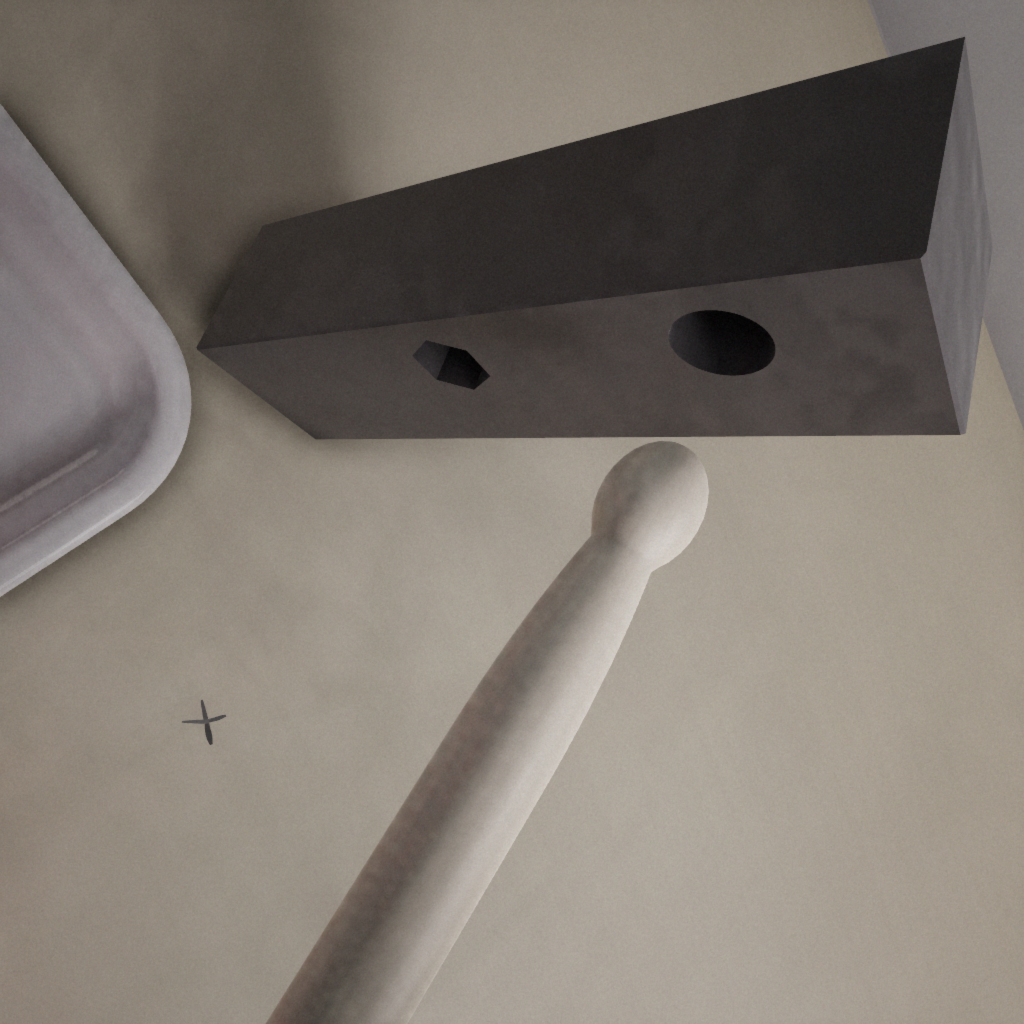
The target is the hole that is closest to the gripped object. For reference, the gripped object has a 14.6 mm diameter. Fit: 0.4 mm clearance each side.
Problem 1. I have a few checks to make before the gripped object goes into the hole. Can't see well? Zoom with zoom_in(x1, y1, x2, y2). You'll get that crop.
zoom_in(340, 190, 930, 780)
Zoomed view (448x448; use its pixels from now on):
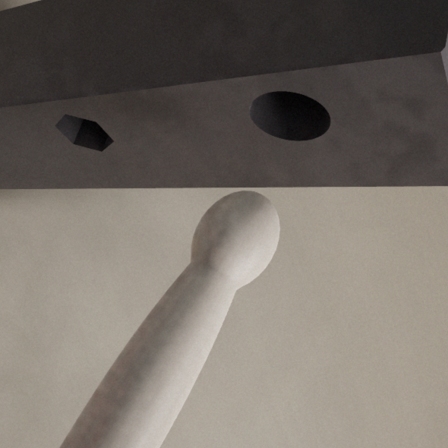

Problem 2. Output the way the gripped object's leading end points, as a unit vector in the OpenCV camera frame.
[0.53, -0.82, 0.22]

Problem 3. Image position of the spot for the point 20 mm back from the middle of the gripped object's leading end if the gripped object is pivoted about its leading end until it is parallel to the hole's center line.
(233, 295)

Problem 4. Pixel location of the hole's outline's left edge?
(249, 108)

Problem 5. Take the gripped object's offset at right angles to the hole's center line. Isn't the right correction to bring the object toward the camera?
Yes

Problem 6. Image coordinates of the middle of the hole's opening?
(289, 117)

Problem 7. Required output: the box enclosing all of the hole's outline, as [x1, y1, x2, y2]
[249, 91, 330, 140]

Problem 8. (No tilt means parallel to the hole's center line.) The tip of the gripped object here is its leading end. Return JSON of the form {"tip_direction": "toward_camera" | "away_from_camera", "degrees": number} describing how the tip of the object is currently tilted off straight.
{"tip_direction": "toward_camera", "degrees": 4}

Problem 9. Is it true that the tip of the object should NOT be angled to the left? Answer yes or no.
no

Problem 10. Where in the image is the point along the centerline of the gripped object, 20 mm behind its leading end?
(206, 286)

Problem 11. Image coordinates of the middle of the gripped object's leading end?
(261, 196)

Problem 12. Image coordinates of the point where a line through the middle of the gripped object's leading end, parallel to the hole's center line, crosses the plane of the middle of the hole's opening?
(281, 123)
